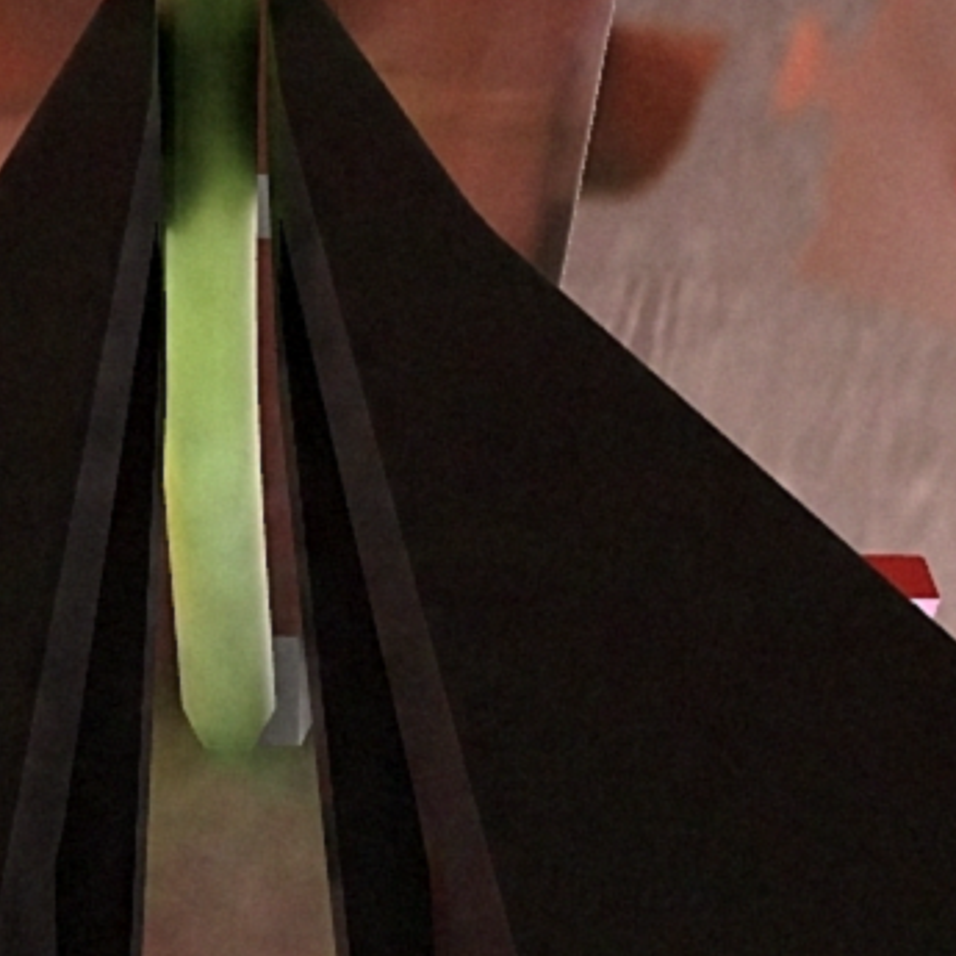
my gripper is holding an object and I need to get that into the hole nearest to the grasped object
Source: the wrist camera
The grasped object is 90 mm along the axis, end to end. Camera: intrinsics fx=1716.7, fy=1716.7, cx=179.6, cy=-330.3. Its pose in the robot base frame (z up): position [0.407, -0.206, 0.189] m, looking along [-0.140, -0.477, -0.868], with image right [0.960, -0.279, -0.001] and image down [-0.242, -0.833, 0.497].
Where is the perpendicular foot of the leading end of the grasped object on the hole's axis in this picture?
(266, 687)
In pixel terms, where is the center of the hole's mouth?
(266, 689)
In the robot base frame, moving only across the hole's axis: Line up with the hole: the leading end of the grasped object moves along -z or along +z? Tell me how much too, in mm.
-z, 1.6 mm
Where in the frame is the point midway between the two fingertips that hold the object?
(212, 54)
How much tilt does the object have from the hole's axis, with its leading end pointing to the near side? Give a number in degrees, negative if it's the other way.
-1
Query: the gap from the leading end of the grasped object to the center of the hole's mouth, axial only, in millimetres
0.2 mm
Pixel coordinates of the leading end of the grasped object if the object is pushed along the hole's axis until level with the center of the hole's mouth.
(228, 708)
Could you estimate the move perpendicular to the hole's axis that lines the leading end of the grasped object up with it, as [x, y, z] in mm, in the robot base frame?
[3.2, -0.8, -1.6]
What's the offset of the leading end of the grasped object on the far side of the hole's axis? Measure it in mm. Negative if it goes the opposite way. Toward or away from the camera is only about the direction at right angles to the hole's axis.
-1.6
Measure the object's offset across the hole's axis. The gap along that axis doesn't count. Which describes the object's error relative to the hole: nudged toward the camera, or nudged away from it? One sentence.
It's nudged toward the camera.
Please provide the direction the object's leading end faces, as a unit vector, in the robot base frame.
[-0.25, -0.97, -0.01]
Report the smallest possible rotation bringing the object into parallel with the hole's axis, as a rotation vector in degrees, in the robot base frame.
[-1, 0, 0]
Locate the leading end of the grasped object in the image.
(228, 707)
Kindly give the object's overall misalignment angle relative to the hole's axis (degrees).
1°
